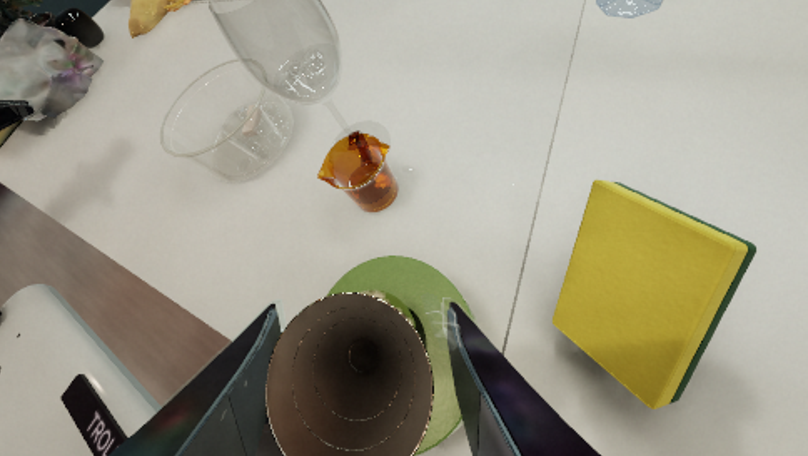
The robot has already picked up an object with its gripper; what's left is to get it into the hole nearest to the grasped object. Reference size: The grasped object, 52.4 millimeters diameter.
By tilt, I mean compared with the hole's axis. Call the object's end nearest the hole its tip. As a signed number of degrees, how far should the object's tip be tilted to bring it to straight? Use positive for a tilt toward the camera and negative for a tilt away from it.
+19°
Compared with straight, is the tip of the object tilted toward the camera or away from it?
The tip is tilted 19° away from the camera.
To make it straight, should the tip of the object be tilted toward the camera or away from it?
The tip should be tilted 19° toward the camera.
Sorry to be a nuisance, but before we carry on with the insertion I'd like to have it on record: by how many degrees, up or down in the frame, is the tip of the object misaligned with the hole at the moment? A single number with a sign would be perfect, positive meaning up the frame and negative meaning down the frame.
+6°
